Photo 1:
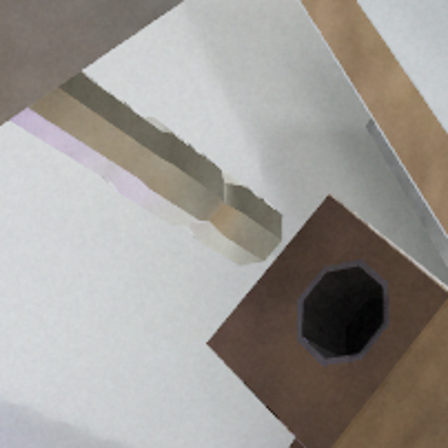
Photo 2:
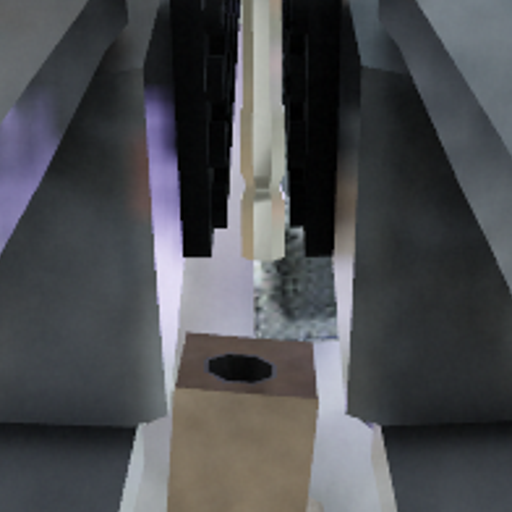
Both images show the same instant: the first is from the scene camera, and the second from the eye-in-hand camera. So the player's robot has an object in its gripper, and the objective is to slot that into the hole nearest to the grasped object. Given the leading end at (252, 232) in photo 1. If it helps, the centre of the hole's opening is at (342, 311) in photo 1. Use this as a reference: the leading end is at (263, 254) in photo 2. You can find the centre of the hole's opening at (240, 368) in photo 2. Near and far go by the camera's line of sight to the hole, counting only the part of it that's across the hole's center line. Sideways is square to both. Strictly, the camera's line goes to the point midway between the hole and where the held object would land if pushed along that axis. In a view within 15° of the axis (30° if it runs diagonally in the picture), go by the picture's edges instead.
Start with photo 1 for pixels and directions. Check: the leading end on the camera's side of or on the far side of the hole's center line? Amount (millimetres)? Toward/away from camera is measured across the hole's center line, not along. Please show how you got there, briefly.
Photo 1: leading end at (252, 232), hole at (342, 311)
Photo 2: leading end at (263, 254), hole at (240, 368)
Let g be the gap along the axis, d the offset away from photo 1's camera, and s the offset downward in photo 1
s ≈ -1.8 mm
In photo 1 it looks 10.8 mm out along the axis: 0.52 g + 0.85 d + 0.01 s = 10.8
In photo 2 it looks 15.9 mm out along the axis: 0.91 g + 0.06 d + 0.41 s = 15.9
Solving: g = 18.2 mm, d = 1.6 mm
Final answer: far side, 1.6 mm
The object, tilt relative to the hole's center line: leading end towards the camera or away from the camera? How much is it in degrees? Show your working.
If it were straight, the object would be seen about 38° from end-on
It's seen about 32° from end-on
Its back end leans 38 - 32 = 6° towards the camera, so its leading end points away from the camera
Final answer: away, 6°
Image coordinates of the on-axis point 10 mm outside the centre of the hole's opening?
(296, 283)
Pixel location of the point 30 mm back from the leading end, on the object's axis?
(58, 102)
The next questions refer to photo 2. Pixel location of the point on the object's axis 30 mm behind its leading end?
(261, 37)
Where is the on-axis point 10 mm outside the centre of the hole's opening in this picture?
(245, 304)
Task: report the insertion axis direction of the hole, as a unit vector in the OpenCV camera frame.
[-0.09, 0.99, 0.15]
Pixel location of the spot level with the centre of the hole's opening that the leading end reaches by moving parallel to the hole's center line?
(252, 373)
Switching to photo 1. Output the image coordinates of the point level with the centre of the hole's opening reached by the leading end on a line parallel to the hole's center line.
(341, 289)
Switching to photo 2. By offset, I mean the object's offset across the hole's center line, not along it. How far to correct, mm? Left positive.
1.8 mm
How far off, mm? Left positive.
-1.8 mm
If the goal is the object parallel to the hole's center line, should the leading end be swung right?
no
